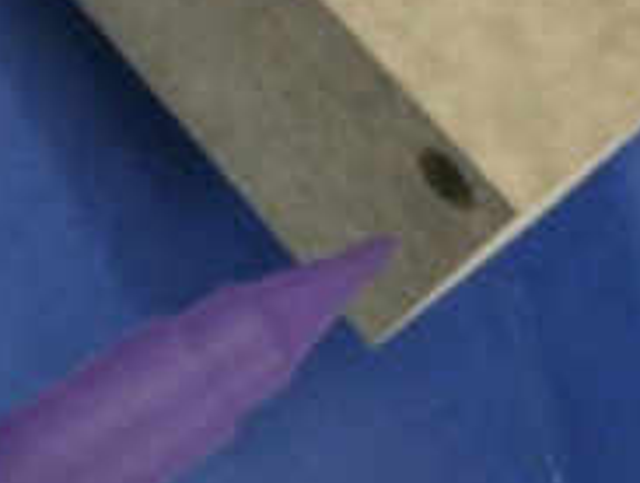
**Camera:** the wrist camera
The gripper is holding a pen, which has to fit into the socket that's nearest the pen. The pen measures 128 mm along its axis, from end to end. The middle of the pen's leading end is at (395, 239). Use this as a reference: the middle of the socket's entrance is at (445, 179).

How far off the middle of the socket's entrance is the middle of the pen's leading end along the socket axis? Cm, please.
0.5 cm
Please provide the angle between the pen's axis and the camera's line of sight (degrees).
70
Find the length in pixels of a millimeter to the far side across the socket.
3.7
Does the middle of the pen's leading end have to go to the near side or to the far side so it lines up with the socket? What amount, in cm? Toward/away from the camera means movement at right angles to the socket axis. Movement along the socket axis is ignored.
0.9 cm to the near side
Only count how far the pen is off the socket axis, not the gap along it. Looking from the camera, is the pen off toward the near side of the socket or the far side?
Far side
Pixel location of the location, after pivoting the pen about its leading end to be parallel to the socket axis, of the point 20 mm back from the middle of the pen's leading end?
(259, 344)
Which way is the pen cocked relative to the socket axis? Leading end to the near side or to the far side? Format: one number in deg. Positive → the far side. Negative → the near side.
0
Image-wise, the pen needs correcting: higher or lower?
Higher
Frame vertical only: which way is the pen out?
Toward the bottom
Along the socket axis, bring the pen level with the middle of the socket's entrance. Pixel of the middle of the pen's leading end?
(431, 210)
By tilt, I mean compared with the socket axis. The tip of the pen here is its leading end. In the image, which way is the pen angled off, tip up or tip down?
Tip down
